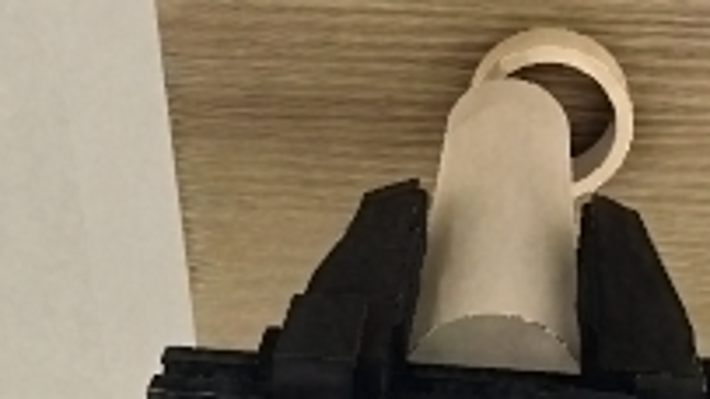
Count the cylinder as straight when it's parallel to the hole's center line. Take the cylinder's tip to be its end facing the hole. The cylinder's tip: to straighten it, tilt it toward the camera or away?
Away, by 3°.

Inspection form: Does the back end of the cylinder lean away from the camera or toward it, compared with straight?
The back end leans 3° away from the camera.

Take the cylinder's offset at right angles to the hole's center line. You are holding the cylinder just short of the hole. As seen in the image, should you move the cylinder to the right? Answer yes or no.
Yes

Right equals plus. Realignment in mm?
9.7 mm

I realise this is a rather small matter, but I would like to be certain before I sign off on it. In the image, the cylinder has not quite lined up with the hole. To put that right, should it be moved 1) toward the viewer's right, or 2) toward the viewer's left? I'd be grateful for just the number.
1
